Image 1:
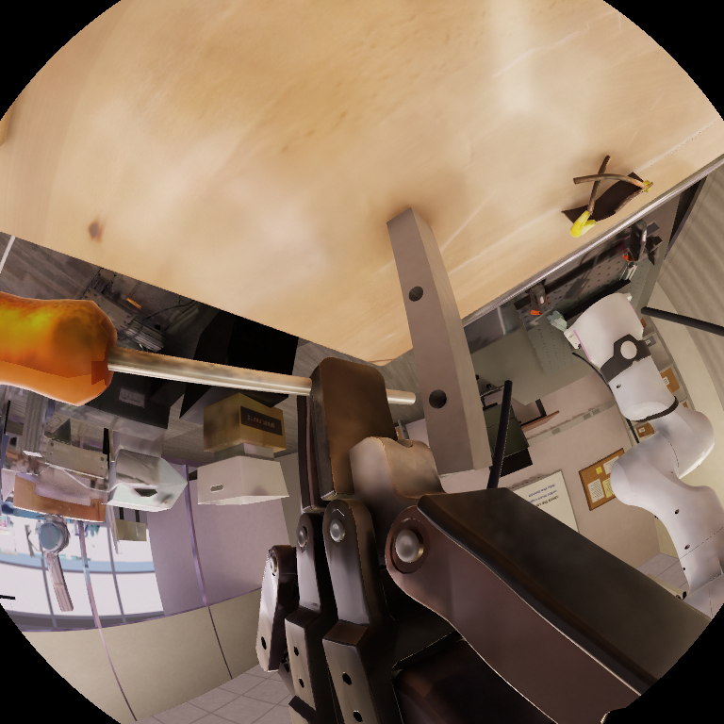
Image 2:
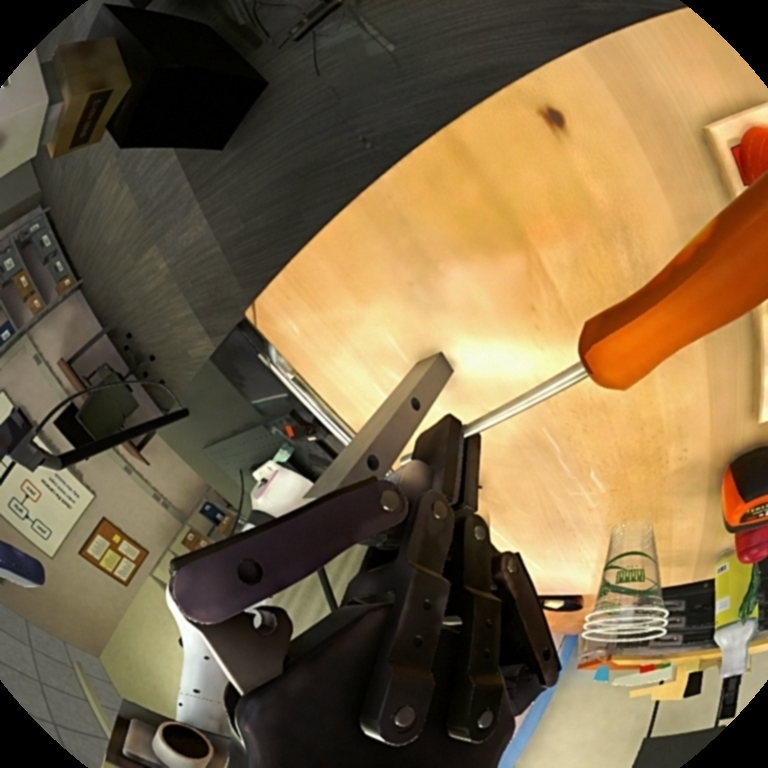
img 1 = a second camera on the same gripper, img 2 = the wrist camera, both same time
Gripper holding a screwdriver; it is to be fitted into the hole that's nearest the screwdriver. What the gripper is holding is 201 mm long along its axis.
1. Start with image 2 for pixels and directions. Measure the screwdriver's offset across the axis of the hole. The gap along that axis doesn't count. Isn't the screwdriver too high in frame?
No
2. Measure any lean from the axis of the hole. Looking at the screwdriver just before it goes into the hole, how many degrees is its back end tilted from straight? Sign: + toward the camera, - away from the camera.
+7°
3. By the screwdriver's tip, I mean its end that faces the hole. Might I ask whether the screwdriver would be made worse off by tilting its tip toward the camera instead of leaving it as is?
No
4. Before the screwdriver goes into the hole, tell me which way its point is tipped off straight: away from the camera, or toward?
Away
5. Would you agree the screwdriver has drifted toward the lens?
Yes
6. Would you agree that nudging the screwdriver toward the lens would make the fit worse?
Yes
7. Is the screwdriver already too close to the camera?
Yes
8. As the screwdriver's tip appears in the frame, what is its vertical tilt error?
Tip tilted down
